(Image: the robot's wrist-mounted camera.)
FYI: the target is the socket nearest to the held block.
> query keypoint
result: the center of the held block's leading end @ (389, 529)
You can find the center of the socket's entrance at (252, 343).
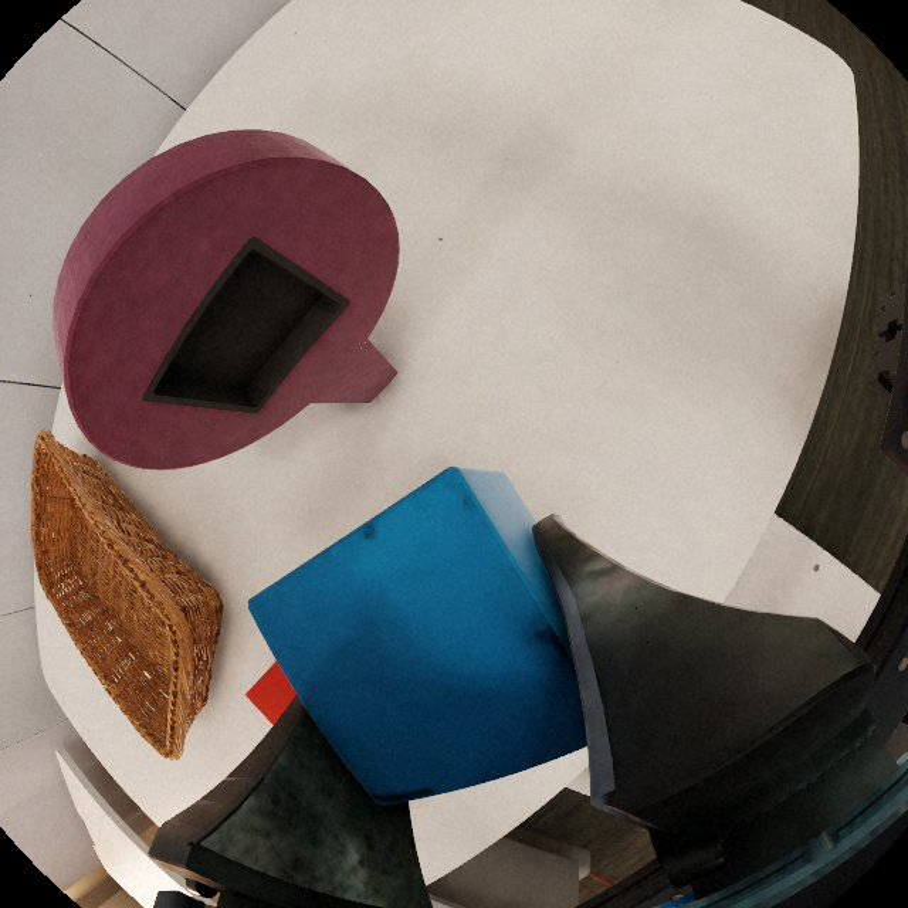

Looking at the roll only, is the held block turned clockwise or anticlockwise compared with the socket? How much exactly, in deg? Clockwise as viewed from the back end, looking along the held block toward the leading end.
Clockwise, 0.7 degrees
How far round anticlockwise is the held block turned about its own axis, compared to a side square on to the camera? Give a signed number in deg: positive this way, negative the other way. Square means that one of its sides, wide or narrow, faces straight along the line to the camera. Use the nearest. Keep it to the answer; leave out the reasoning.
+24.8
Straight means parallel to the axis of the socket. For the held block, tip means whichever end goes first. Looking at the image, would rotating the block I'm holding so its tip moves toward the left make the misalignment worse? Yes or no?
No
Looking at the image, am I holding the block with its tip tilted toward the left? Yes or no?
No
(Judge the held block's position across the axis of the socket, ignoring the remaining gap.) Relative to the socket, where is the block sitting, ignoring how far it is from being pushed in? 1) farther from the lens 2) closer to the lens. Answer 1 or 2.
2
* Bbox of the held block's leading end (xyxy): [241, 462, 503, 602]
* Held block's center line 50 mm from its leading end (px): (506, 715)
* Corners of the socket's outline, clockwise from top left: (252, 248), (342, 305), (256, 407), (151, 394)
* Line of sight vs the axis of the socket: 50.9 degrees
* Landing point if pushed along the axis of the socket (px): (222, 311)
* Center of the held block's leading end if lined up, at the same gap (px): (401, 531)
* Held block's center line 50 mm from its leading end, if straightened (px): (540, 690)
